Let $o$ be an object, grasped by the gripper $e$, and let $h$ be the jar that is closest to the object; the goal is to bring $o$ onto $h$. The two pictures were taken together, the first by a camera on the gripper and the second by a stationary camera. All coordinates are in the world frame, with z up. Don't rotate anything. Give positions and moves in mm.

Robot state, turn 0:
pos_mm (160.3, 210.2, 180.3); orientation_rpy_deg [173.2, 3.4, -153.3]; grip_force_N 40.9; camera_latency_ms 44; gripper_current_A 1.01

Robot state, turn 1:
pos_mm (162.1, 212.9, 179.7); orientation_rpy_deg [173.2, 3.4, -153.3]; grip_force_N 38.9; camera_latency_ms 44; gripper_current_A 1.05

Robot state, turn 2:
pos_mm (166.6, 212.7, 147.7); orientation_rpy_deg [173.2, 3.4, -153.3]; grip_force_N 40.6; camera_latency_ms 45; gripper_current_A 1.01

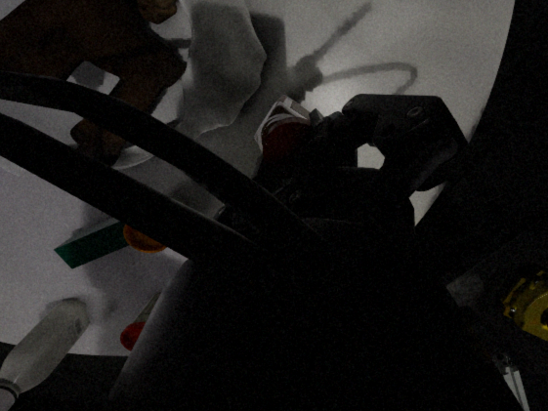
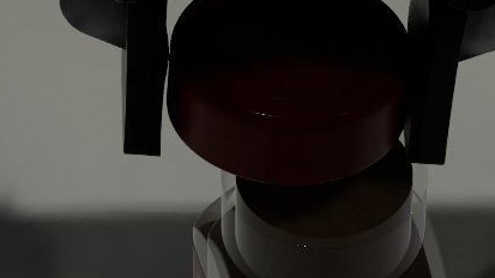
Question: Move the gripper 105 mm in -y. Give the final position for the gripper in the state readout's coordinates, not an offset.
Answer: (166.6, 107.7, 147.7)
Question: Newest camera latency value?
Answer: 45 ms
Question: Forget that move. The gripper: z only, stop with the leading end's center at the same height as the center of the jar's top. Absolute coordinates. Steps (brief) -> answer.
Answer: Now at (166.6, 212.7, 147.7)
Move by (0.0, 0.0, -10.7)
x: 166.6 + 0.0 = 166.6
y: 212.7 + 0.0 = 212.7
z: 147.7 - 10.7 = 137.0
So: (166.6, 212.7, 137.0)
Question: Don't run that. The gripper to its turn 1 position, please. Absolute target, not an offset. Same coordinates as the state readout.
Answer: (162.1, 212.9, 179.7)
